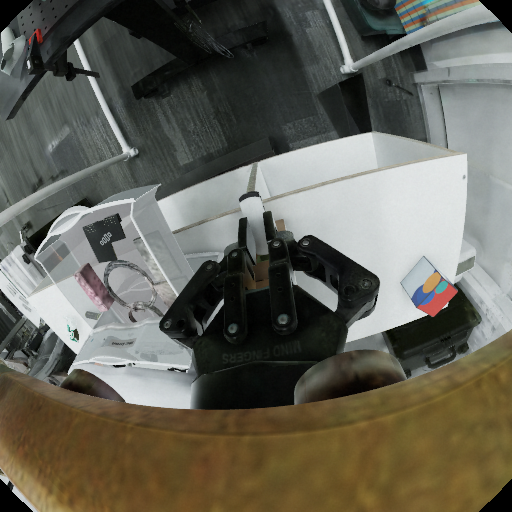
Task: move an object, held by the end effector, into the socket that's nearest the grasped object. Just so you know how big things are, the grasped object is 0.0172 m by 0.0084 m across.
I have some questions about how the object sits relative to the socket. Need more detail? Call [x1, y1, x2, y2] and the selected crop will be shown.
[200, 190, 310, 300]
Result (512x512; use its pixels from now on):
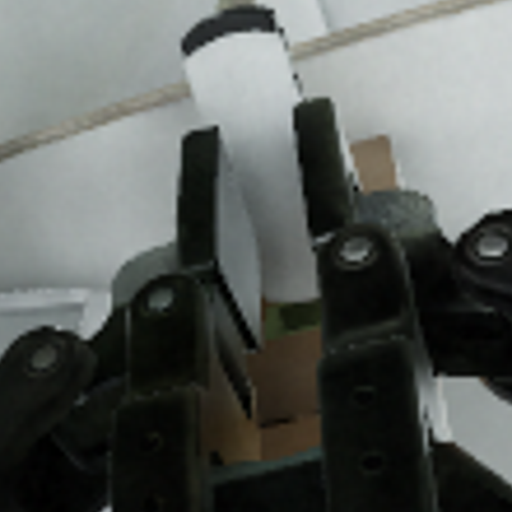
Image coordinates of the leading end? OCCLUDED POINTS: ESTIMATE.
(316, 297)
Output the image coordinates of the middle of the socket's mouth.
(323, 309)
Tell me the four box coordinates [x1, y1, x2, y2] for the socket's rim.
[276, 284, 370, 334]
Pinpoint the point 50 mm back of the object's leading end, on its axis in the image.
(234, 44)
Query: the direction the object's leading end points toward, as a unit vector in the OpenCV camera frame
[0.30, 0.87, 0.40]
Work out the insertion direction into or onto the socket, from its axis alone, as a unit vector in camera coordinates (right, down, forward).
[0.30, 0.81, 0.51]
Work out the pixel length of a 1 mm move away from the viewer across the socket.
2.7
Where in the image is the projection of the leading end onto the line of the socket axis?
(317, 292)
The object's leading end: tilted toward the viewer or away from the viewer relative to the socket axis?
toward
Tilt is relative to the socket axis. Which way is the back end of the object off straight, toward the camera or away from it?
Away from the camera, by 6.9°.
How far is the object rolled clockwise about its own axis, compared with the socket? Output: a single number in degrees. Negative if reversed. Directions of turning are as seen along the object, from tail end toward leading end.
-0.5
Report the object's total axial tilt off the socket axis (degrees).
6.9°
